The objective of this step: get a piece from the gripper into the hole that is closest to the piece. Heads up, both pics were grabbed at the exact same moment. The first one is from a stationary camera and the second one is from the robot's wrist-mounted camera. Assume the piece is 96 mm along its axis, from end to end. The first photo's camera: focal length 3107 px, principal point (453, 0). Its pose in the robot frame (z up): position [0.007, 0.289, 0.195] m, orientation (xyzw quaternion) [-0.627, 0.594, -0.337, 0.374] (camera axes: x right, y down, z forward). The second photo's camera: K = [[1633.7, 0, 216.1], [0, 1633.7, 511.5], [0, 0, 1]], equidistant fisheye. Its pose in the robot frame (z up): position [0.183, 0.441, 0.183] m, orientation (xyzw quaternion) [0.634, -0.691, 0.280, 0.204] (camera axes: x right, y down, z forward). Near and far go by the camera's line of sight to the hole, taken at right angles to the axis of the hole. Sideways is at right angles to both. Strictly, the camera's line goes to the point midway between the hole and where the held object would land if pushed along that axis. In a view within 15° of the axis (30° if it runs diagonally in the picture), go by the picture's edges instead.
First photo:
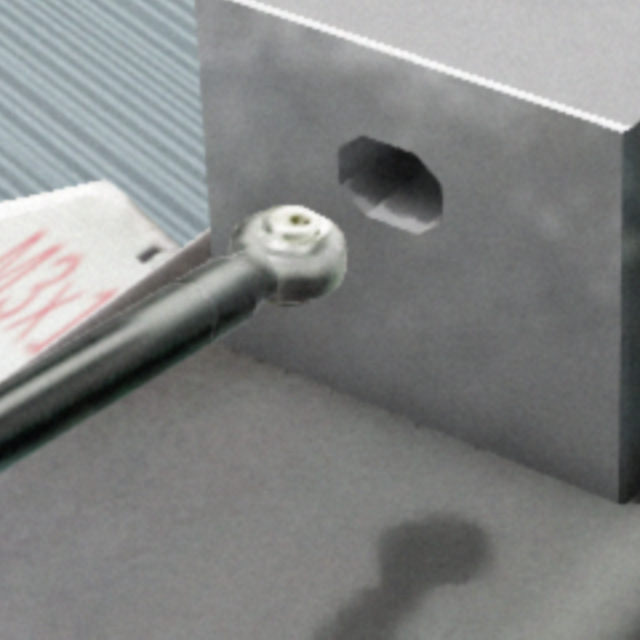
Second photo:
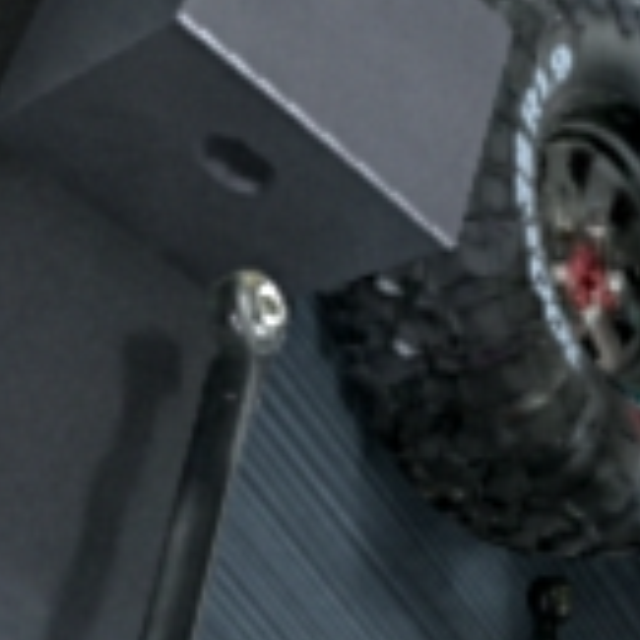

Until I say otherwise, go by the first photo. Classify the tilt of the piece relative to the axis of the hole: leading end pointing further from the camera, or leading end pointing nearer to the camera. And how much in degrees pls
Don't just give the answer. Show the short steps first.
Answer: If it were straight, the piece would be seen about 49° from end-on
It's seen about 43° from end-on
Its tail end leans 49 - 43 = 6° nearer to the camera, so its leading end points further from the camera
So: further, 6 deg
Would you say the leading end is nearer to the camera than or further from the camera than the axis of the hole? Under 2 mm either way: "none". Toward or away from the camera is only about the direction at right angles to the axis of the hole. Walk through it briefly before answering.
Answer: The first photo: leading end at (322, 234), hole at (389, 184)
The second photo: leading end at (253, 281), hole at (235, 164)
Let g be the gap along the axis, d the offset away from the first photo's camera, and s the offset downward in the first photo
s ≈ -0.3 mm
In the first photo it looks 7.0 mm out along the axis: 0.74 g + 0.68 d = 7.0
In the second photo it looks 6.5 mm across the axis (right is positive): -0.96 d + 0.29 s = 6.5
Solving: g = 15.8 mm, d = -6.9 mm
So: nearer
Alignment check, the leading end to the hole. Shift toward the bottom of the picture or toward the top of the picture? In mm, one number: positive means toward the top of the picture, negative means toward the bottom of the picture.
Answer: -0.3
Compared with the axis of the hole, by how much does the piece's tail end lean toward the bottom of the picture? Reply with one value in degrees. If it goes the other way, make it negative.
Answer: -5
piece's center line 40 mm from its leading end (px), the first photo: (3, 427)
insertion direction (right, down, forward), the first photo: [0.56, -0.42, 0.71]
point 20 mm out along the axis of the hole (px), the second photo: (185, 301)
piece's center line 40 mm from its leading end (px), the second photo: (181, 591)
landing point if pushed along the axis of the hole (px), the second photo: (290, 173)
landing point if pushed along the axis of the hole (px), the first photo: (429, 149)
